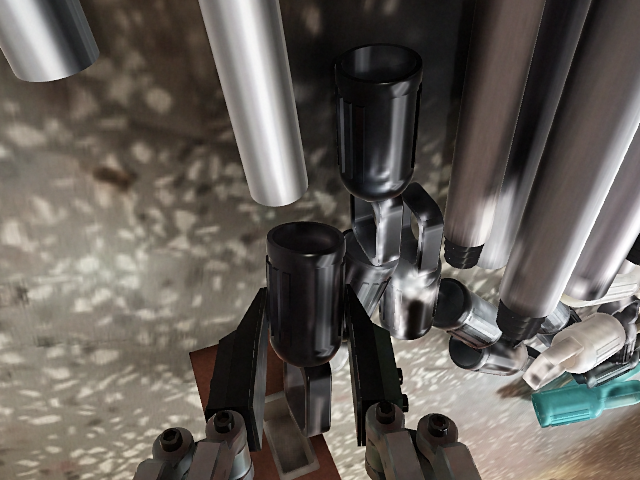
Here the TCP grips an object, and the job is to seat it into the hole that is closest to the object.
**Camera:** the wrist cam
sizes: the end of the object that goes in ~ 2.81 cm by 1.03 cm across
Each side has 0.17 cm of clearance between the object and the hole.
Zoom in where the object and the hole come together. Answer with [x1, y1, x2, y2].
[100, 90, 490, 480]
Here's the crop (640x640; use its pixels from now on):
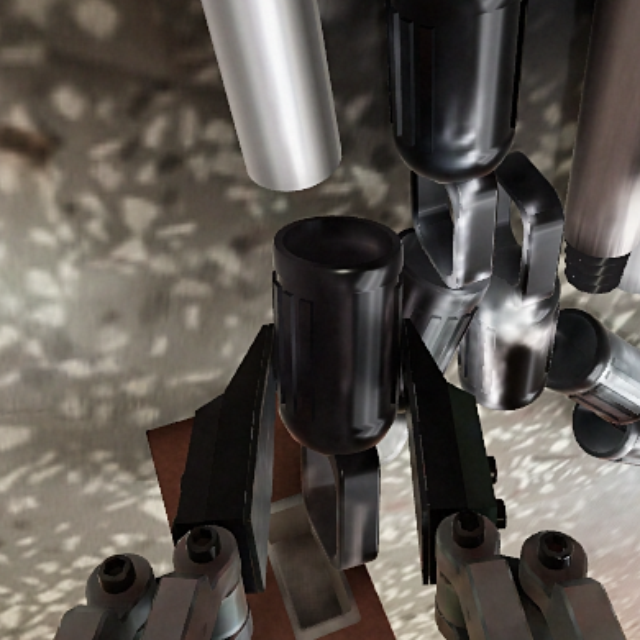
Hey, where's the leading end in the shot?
(338, 539)
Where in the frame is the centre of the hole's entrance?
(305, 562)
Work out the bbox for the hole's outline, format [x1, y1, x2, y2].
[261, 500, 353, 631]
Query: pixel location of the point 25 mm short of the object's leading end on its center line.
(340, 460)
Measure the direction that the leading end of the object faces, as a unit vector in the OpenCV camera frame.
[-0.04, 0.91, 0.42]
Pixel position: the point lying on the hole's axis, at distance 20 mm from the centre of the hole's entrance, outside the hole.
(303, 521)
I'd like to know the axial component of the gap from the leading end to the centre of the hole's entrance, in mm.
4.8
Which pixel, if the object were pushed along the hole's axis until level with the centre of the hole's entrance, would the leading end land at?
(338, 549)
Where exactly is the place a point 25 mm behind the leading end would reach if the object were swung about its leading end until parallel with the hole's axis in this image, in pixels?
(338, 485)
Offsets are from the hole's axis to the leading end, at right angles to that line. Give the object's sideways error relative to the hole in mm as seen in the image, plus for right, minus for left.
+8.3 mm
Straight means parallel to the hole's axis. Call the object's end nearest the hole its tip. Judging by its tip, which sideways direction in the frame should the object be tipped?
Right
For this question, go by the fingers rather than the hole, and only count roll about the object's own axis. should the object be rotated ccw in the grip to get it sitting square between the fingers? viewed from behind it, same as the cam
no
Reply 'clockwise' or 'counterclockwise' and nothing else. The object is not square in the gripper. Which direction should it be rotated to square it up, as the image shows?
clockwise
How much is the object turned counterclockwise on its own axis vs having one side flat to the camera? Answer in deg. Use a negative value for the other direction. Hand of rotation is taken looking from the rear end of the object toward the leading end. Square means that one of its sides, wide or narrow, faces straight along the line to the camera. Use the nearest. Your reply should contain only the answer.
23
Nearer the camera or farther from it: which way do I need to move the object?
Nearer the camera.
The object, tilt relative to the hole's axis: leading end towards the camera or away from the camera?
towards
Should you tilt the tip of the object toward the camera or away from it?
away
